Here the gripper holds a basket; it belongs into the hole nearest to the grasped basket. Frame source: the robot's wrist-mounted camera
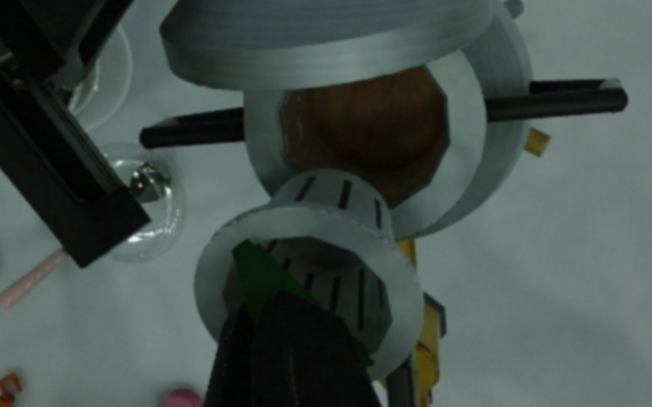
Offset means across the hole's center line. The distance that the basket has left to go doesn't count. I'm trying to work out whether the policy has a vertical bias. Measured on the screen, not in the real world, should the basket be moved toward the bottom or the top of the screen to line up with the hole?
Top

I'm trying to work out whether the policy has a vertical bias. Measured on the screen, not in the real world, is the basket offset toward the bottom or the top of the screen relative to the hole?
Bottom

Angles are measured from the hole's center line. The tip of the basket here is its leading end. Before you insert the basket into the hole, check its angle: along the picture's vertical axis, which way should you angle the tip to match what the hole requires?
Down

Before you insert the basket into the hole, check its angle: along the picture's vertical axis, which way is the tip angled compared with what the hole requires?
Up

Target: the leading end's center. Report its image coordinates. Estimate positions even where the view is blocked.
(330, 222)

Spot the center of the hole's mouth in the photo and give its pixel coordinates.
(361, 126)

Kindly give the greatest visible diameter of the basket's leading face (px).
123 px

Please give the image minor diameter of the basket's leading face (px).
102 px

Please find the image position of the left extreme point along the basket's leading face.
(270, 219)

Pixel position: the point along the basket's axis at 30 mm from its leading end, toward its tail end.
(311, 288)

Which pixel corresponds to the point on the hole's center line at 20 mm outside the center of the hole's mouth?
(351, 137)

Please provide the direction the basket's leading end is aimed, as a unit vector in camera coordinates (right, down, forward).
[0.15, -0.48, 0.86]

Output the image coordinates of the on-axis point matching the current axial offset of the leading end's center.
(359, 129)

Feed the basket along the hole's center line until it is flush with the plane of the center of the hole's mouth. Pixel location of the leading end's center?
(333, 217)
